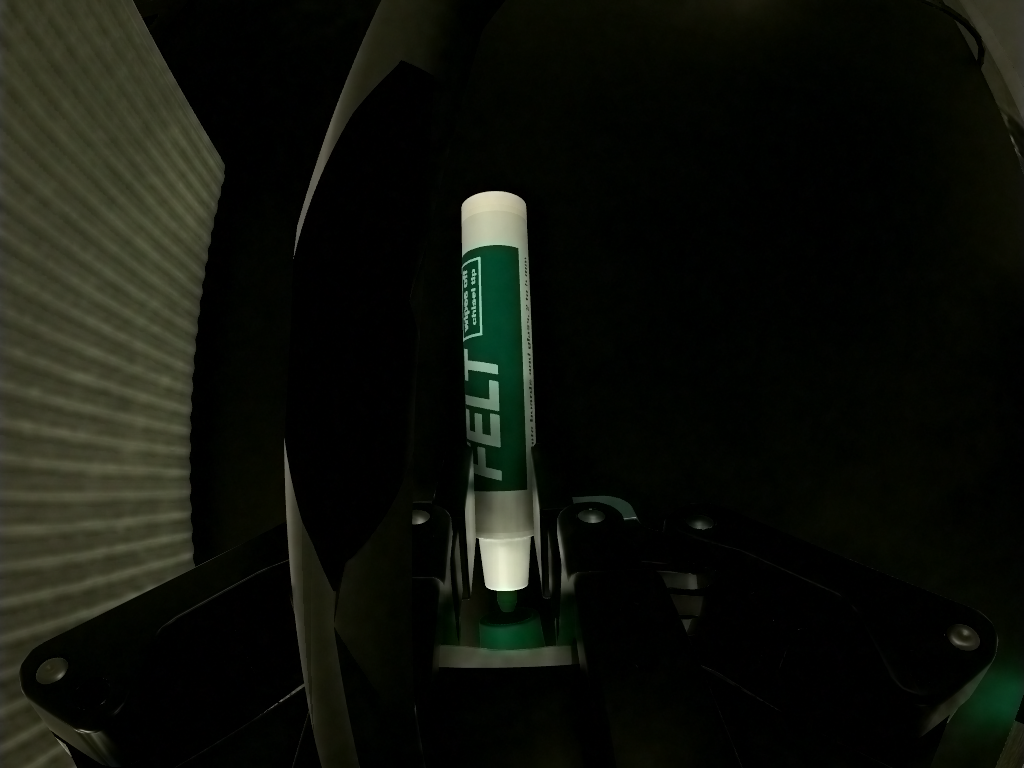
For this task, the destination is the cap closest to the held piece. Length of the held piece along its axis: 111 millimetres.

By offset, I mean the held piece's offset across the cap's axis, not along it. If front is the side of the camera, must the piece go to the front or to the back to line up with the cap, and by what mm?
To the back, 2 mm.

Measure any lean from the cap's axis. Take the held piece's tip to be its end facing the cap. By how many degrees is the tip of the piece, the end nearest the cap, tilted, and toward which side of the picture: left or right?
5° to the left

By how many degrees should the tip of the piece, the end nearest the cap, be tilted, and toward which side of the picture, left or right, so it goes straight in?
5° to the right
